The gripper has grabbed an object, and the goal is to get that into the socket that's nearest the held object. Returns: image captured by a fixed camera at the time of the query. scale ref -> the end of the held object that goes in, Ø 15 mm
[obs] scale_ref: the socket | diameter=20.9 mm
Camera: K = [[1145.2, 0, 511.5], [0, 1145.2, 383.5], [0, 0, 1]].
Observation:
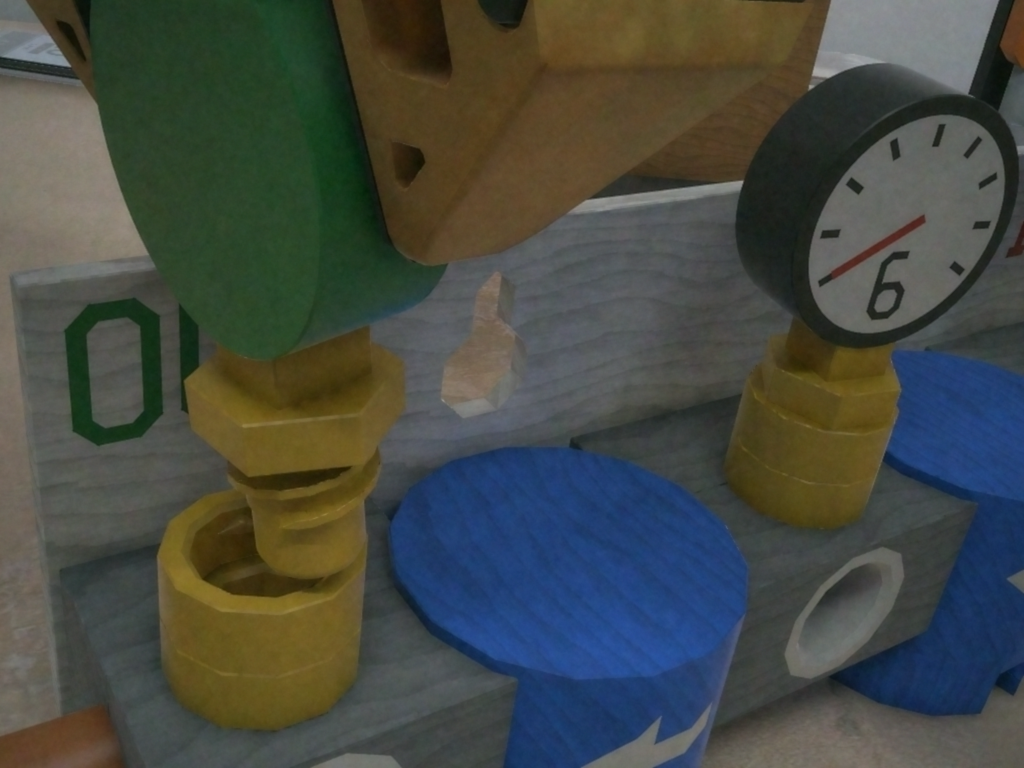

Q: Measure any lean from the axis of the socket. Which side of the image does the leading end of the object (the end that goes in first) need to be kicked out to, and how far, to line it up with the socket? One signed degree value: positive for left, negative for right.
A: 6°
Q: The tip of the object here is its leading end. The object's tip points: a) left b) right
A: b
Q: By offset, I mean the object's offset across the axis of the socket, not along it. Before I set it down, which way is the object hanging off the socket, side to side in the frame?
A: Right
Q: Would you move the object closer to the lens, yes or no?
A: No
